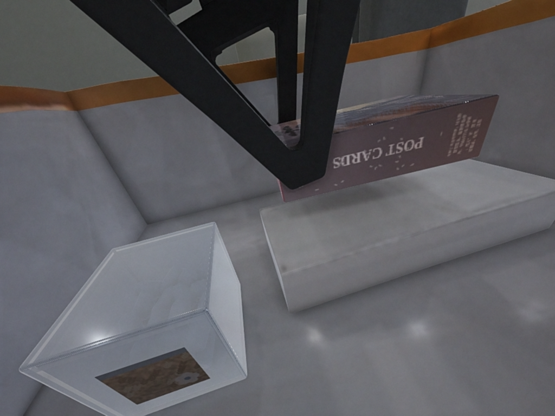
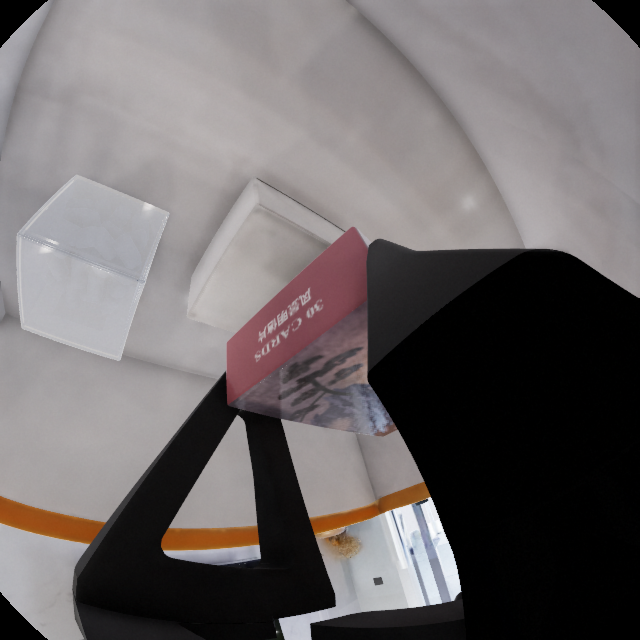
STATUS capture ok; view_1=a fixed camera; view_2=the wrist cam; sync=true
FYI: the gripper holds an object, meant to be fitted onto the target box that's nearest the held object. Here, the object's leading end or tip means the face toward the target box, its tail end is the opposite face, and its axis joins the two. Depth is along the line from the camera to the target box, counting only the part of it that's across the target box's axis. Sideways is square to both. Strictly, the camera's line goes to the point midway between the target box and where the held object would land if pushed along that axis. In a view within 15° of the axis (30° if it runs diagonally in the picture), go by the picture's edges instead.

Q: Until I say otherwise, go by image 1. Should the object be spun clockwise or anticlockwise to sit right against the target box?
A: anticlockwise
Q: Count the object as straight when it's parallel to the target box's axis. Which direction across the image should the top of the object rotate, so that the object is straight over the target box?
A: Right
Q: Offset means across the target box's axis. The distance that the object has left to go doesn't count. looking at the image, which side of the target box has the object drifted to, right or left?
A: left
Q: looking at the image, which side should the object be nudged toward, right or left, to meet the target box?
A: right
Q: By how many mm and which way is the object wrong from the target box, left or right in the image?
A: 22.5 mm left
